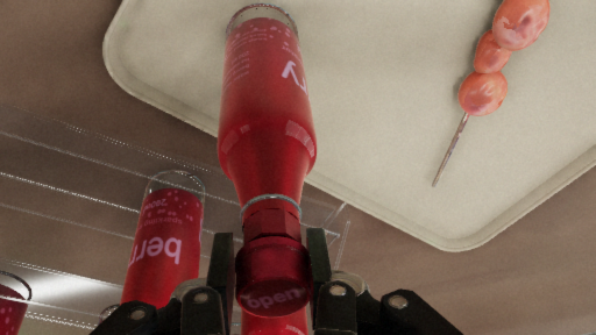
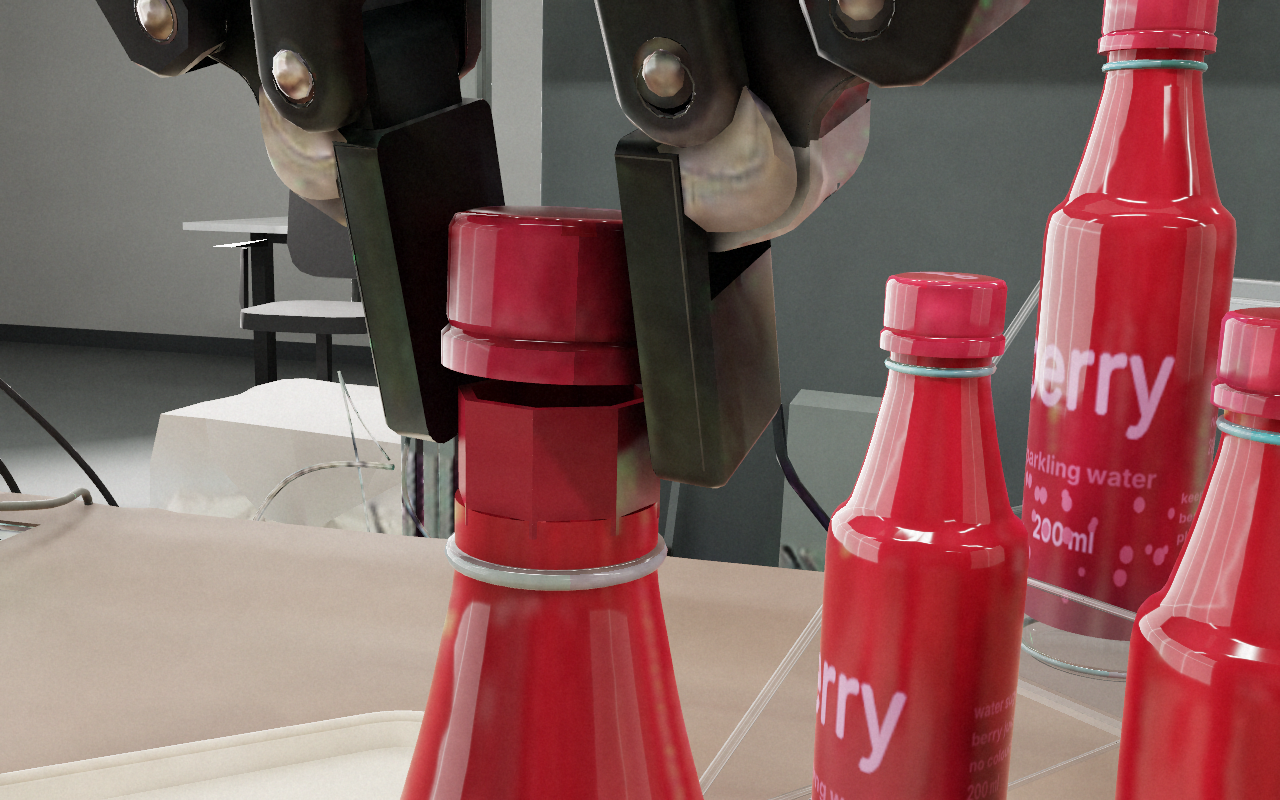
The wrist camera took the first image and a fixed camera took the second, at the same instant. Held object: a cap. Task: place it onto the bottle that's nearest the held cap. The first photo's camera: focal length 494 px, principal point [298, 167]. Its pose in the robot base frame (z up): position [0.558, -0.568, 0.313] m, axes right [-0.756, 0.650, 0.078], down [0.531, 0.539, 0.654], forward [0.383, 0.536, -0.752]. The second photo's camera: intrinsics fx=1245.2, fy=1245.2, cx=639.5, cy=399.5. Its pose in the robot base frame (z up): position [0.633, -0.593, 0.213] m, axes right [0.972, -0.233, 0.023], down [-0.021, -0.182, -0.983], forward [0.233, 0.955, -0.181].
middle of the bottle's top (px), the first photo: [272, 251]
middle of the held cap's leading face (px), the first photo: [272, 260]
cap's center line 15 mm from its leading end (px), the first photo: [273, 293]
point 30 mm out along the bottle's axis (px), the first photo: [275, 319]
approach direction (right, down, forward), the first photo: [-0.08, -0.65, 0.75]
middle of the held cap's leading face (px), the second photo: [567, 364]
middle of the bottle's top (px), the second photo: [559, 391]
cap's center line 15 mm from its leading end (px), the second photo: [572, 234]
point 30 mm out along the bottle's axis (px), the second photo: [562, 126]
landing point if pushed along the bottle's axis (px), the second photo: [567, 389]
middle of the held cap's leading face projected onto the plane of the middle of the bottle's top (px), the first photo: [272, 254]

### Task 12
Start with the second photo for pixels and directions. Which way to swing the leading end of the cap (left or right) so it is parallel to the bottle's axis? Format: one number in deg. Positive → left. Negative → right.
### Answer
-1

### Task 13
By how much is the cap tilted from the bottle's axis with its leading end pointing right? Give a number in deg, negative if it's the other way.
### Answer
-1

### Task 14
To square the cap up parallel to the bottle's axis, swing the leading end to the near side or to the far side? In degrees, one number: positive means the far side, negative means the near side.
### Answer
0

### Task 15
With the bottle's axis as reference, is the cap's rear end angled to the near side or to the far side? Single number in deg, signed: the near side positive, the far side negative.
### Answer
0

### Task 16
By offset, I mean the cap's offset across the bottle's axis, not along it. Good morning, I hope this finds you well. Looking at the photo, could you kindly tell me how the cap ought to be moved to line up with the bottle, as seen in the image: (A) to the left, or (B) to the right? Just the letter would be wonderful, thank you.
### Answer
A

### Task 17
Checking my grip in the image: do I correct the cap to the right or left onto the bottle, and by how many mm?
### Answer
Left, 0.9 mm

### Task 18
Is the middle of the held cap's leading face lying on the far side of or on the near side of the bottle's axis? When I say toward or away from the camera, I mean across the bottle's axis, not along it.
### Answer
far side

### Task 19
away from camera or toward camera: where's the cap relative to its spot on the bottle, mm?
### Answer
away from camera, 1.5 mm

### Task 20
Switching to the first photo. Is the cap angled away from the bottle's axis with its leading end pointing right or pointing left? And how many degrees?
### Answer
right, 1°

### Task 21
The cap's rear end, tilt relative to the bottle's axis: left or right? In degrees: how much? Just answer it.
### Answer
left, 1°

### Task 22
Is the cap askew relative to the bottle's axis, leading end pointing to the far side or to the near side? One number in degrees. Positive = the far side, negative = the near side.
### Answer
-1

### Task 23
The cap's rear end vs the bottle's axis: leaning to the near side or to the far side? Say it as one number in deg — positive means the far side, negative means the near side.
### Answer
1
